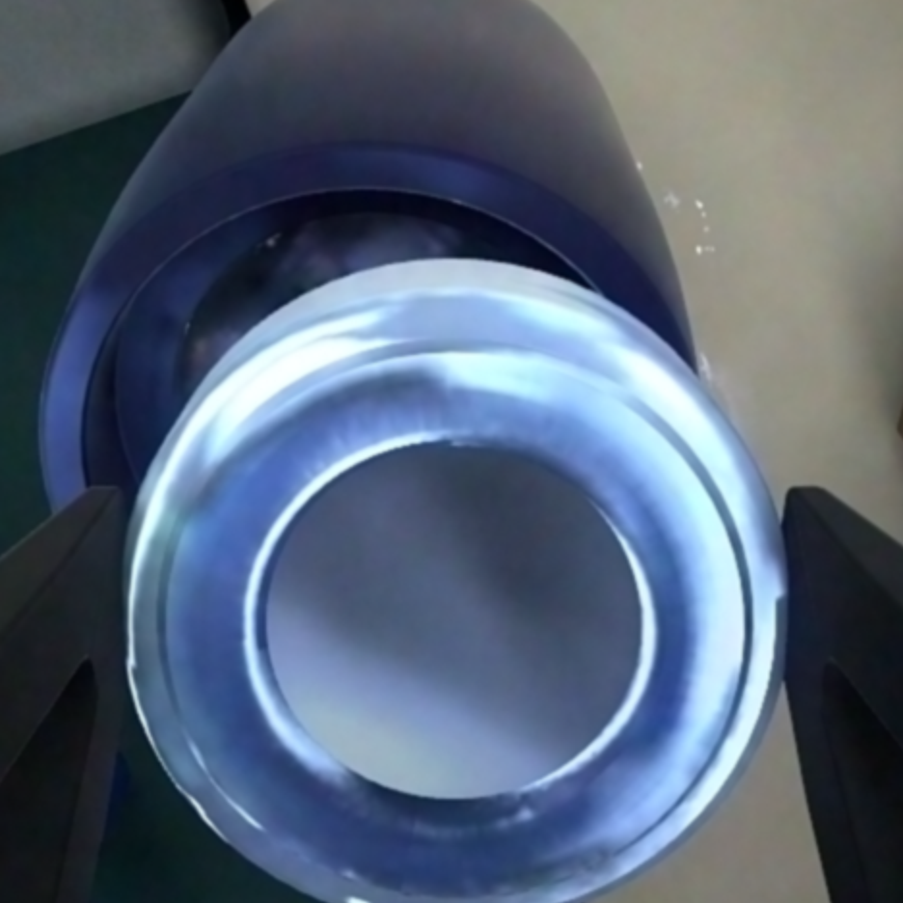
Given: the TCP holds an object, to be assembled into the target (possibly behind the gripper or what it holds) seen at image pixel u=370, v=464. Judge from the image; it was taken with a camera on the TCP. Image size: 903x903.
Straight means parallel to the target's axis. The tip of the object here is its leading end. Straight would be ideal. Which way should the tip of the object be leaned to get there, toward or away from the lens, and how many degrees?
Toward the lens, 10°

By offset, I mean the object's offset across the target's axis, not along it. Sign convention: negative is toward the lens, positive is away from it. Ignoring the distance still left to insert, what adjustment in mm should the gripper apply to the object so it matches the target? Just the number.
-2.5

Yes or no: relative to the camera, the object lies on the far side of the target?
Yes

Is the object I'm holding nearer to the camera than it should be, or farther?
It's farther than it should be.

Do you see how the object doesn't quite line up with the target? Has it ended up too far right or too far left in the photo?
It's ended up too far right.

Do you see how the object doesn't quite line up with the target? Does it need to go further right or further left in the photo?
It needs to go further left.
